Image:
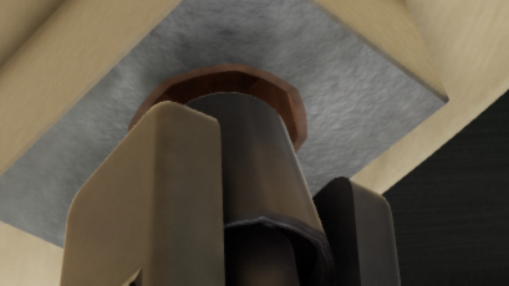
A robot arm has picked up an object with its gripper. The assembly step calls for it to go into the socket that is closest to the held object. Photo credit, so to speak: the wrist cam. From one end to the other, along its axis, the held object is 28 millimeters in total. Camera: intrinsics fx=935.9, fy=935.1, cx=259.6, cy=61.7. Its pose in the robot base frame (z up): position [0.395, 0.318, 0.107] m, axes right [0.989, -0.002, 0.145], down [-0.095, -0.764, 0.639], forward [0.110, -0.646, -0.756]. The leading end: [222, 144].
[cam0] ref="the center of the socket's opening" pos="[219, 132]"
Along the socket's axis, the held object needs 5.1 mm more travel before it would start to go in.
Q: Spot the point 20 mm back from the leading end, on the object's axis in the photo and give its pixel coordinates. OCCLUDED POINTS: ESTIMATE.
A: [243, 265]
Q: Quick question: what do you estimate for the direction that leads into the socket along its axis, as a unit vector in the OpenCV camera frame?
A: [-0.15, -0.64, 0.76]
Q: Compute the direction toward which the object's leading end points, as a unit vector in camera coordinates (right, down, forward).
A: [-0.14, -0.55, 0.83]
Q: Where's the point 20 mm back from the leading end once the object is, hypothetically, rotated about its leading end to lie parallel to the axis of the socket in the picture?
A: [244, 279]
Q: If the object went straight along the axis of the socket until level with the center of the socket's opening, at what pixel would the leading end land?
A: [217, 115]
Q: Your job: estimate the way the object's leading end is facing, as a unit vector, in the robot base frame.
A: [0.00, -0.11, -0.99]
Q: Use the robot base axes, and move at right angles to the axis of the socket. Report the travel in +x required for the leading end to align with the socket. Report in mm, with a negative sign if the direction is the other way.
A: 0.1
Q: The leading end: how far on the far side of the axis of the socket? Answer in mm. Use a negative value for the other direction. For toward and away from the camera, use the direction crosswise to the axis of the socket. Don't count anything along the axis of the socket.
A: -3.0
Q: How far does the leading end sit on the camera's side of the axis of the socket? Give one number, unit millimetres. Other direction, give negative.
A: 3.0
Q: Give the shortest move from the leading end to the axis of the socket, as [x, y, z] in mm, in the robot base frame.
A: [0.1, -3.0, 0.0]
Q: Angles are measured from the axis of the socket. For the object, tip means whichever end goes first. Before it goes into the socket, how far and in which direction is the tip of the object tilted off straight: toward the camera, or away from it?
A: 7° away from the camera
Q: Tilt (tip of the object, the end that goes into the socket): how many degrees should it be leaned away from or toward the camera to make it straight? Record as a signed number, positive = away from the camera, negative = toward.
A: -7°
